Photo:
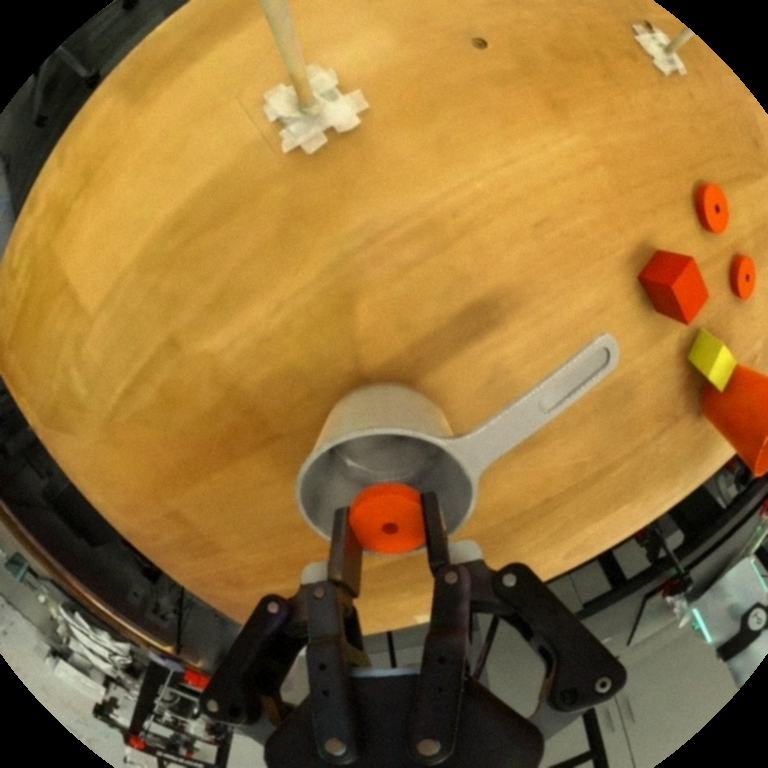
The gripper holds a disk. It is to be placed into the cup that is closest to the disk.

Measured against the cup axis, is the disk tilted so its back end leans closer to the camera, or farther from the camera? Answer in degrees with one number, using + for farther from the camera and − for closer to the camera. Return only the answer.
-6

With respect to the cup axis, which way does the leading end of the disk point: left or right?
right

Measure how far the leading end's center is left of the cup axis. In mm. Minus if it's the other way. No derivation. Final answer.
-2

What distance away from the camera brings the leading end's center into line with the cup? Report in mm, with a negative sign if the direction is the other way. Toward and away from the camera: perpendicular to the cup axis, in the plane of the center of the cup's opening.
-1

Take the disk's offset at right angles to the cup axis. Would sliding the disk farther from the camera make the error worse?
Yes

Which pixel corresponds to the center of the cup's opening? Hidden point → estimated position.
(386, 505)

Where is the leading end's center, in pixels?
(390, 513)

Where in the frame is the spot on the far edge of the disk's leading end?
(389, 540)

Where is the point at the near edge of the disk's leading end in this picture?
(390, 481)

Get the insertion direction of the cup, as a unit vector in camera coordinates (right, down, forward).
[0.01, -0.42, 0.91]

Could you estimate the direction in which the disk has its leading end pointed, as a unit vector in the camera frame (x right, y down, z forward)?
[0.04, -0.33, 0.94]

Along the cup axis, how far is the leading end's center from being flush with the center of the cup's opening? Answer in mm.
4 mm

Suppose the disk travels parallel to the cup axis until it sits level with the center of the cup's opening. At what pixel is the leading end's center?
(390, 506)

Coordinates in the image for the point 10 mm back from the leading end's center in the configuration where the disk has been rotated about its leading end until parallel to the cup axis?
(390, 529)

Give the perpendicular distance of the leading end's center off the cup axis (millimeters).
2
